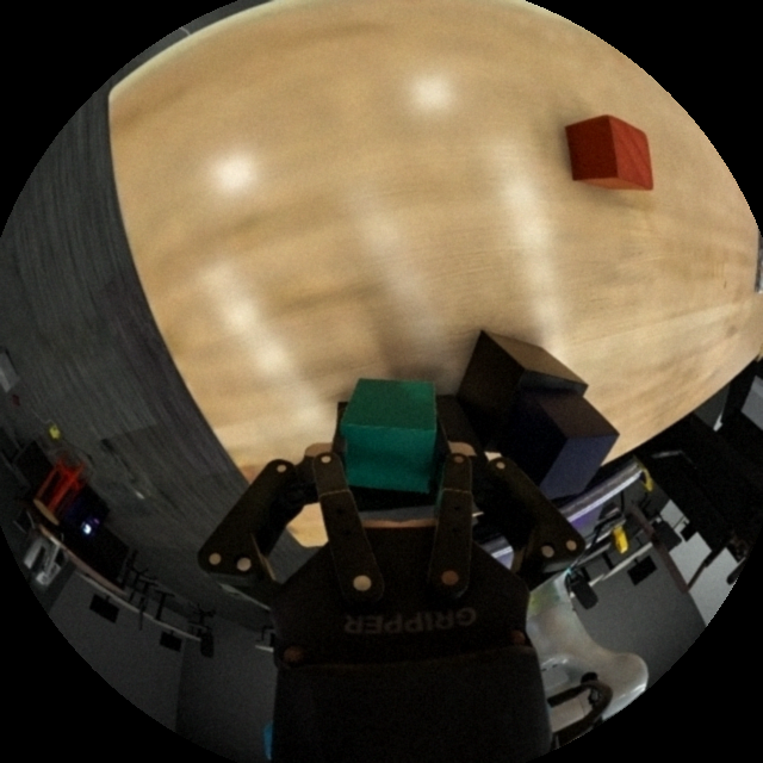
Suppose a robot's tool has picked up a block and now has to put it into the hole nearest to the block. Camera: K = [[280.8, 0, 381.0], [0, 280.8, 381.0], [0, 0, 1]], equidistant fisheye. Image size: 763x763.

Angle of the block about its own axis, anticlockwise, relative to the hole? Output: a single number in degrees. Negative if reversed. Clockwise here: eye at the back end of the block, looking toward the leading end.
-13
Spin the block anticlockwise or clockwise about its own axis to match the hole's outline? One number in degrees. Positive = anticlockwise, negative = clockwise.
13
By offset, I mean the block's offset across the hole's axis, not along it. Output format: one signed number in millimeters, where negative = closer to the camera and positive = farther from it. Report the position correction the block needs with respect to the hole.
3.8
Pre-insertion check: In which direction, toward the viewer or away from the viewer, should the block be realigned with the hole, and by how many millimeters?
Away from the viewer, 3.8 mm
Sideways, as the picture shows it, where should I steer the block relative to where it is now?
Further right
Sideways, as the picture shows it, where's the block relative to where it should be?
Too far left
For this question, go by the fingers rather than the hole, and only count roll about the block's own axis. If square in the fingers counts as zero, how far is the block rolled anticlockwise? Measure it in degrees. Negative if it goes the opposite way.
-9
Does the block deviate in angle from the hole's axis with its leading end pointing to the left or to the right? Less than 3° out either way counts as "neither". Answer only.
neither
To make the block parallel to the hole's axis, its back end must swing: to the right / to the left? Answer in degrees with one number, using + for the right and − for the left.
-1
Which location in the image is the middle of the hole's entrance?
(423, 462)
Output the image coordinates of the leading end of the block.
(391, 463)
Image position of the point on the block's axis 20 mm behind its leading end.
(392, 438)
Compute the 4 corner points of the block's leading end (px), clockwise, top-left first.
(361, 436), (429, 441), (428, 494), (347, 486)
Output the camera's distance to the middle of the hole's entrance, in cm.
17.7 cm
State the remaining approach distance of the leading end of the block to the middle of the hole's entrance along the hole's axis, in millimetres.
1.7 mm
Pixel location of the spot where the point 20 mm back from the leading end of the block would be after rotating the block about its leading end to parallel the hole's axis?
(392, 438)
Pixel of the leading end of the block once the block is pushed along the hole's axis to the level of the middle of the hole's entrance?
(391, 465)
